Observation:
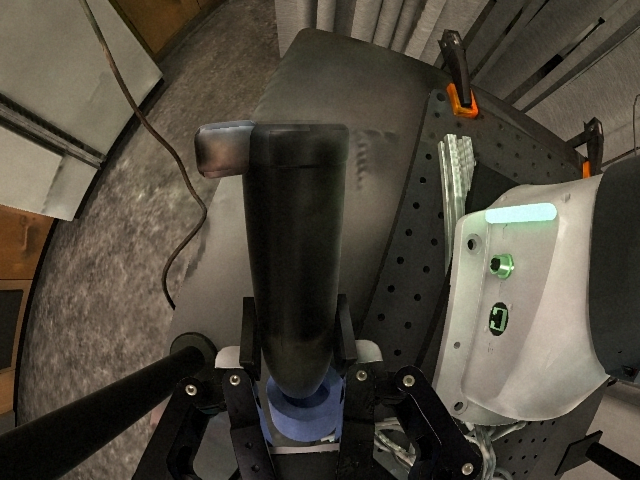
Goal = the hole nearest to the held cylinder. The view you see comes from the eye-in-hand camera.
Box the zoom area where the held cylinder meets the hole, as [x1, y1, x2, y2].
[160, 210, 390, 440]
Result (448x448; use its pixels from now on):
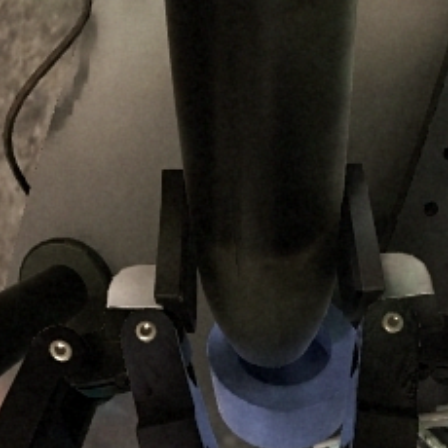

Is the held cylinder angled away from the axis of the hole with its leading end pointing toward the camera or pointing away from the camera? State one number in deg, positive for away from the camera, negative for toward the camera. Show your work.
If it were straight, the held cylinder would be seen about 34° from end-on
It's seen about 34° from end-on
Its tail end leans 34 - 34 = 0°
=> 0

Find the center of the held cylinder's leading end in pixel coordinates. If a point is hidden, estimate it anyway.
(270, 338)

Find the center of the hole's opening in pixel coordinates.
(283, 345)

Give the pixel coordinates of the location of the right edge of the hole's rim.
(332, 344)

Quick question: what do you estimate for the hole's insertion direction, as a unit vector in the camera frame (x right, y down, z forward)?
[-0.03, 0.89, 0.45]

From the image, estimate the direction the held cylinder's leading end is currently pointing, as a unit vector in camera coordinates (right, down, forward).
[-0.03, 0.89, 0.45]

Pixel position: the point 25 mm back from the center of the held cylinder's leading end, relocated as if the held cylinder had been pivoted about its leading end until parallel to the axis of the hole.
(269, 292)

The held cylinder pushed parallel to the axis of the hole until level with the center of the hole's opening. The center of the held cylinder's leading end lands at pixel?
(271, 346)
